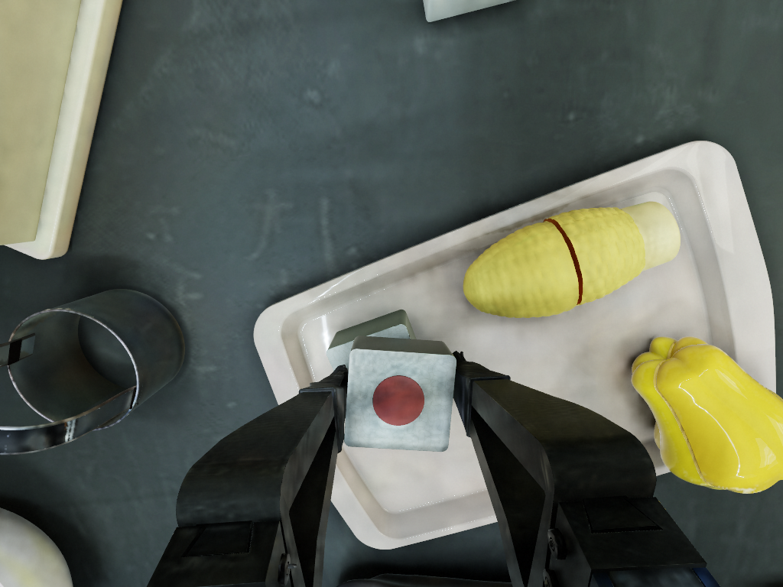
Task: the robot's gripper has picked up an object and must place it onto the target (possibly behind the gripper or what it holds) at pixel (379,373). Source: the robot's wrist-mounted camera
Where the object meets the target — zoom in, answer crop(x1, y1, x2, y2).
crop(250, 200, 510, 460)
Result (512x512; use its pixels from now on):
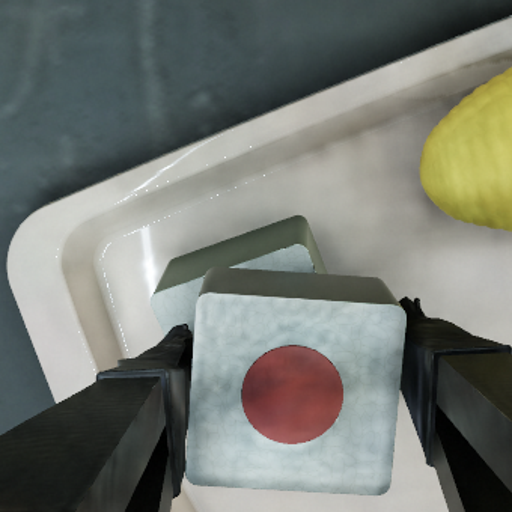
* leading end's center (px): [289, 354]
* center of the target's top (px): [254, 341]
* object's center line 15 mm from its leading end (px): [293, 382]
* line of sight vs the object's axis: 20 degrees
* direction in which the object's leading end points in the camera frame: [-0.03, -0.11, 0.99]
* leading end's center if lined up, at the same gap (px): [251, 359]
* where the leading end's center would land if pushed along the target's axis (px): [290, 338]
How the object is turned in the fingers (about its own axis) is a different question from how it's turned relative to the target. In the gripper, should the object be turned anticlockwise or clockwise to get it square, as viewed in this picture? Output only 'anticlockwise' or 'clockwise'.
anticlockwise
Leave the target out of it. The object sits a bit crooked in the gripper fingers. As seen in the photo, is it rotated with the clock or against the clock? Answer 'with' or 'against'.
with
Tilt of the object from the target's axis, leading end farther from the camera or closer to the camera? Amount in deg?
9 degrees farther
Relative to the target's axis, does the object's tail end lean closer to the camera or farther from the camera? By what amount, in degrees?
9 degrees closer
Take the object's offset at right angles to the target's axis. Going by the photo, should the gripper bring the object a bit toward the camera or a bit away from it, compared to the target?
A bit away from the camera, 2 mm.
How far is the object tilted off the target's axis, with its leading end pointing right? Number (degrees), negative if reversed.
-3
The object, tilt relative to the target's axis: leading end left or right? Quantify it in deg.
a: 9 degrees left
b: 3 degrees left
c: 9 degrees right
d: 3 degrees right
b
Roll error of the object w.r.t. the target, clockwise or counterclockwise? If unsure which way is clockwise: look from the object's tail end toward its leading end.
clockwise
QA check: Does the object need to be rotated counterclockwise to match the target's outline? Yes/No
Yes
